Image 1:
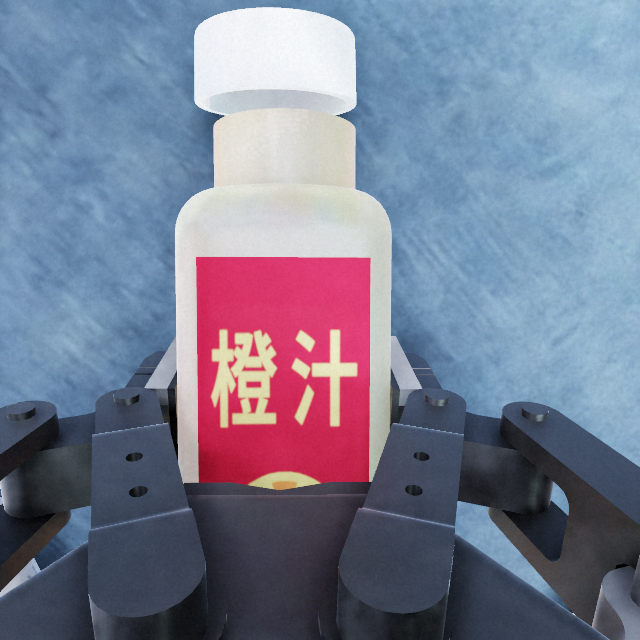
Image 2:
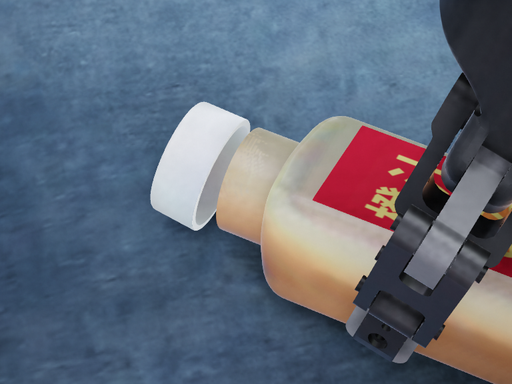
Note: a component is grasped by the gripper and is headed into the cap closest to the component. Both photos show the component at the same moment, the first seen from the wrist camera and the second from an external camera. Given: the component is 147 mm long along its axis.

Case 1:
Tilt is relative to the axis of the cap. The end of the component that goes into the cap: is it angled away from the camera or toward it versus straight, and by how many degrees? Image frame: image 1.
Away from the camera, 7°
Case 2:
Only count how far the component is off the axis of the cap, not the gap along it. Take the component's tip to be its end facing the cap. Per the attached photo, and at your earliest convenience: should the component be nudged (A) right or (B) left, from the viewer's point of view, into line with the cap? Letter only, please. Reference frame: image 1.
B
